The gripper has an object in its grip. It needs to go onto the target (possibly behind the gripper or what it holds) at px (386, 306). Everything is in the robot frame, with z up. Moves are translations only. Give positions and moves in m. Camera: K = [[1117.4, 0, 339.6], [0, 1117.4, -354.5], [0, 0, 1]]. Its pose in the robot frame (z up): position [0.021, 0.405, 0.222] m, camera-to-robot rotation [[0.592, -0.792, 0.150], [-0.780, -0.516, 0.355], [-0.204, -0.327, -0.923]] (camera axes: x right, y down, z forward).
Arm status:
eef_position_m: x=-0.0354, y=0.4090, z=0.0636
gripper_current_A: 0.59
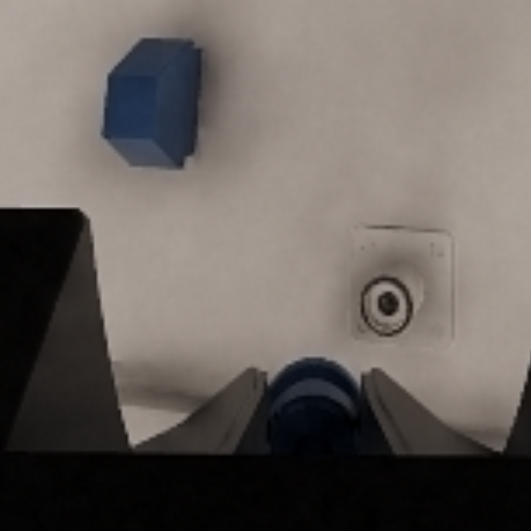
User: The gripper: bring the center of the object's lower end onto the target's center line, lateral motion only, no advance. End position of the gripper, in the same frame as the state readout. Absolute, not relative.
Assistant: x=-0.0267, y=0.4098, z=0.0636
